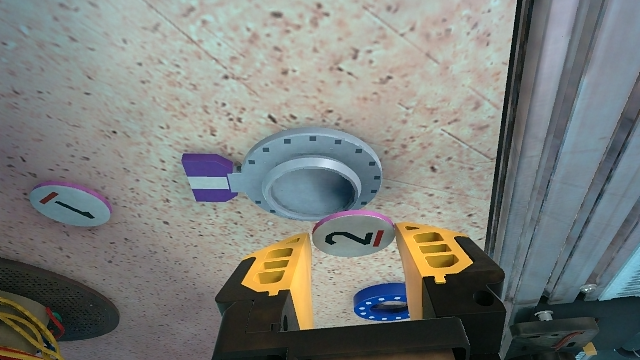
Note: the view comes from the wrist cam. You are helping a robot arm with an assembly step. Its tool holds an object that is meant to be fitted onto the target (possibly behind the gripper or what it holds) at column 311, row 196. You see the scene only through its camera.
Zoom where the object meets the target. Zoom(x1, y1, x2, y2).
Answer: zoom(190, 20, 510, 340)
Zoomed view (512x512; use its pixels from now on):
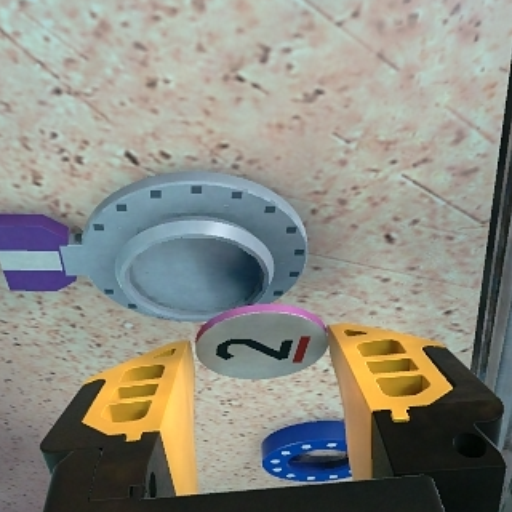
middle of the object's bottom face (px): [260, 339]
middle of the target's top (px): [194, 281]
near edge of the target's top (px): [189, 232]
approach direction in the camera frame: [-0.01, -0.79, 0.62]
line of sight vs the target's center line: 54°
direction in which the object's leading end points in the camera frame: [-0.03, -0.79, 0.62]
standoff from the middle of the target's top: 16 mm
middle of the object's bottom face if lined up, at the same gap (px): [194, 327]
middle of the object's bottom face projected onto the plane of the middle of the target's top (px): [257, 294]
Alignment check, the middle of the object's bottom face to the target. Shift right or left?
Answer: left
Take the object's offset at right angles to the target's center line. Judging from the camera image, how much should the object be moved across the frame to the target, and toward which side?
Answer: 20 mm toward the left
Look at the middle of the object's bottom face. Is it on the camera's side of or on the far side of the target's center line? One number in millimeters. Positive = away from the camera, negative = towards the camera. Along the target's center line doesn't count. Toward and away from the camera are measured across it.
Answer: 8
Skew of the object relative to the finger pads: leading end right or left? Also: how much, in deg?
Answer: Can't tell exactly from this view: probably between 21° left and 11° right. A closer look or another angle would help.
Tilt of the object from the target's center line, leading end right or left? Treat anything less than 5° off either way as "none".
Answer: none
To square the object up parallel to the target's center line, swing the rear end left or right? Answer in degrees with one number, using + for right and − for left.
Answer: -1
